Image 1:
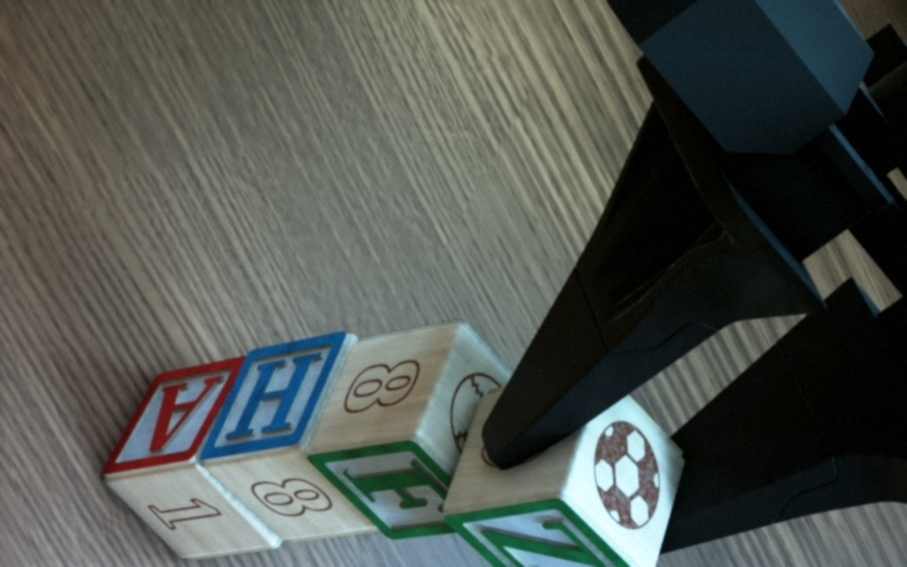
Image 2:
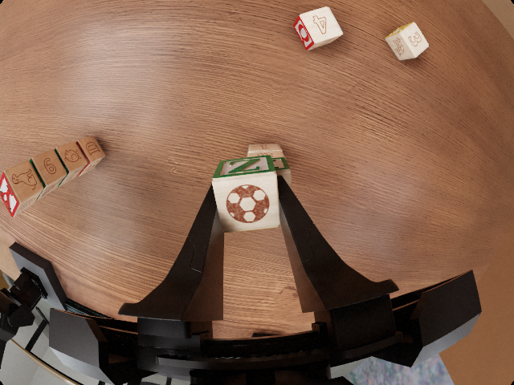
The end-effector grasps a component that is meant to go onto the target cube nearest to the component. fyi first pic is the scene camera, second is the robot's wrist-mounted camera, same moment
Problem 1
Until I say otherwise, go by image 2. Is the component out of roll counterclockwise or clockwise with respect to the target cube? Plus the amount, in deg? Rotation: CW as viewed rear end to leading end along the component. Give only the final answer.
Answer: 1° counterclockwise

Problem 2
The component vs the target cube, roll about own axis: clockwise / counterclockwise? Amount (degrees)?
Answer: 1° counterclockwise

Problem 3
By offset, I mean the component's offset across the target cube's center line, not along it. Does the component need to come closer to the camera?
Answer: No.
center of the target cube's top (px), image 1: [483, 422]
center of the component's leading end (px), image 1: [505, 495]
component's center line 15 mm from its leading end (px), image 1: [565, 485]
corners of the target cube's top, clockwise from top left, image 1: [463, 315], [549, 407], [504, 529], [413, 438]
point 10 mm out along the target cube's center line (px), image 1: [523, 415]
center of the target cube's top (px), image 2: [268, 194]
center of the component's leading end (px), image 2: [248, 181]
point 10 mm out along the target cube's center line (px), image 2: [269, 201]
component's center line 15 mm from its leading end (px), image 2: [248, 191]
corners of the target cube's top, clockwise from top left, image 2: [241, 173], [291, 168], [292, 213], [246, 217]
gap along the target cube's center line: 0.9 mm
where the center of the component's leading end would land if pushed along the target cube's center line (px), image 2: [248, 180]
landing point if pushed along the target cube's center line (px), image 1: [501, 495]

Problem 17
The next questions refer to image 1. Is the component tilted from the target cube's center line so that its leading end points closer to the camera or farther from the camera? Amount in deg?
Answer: 0°
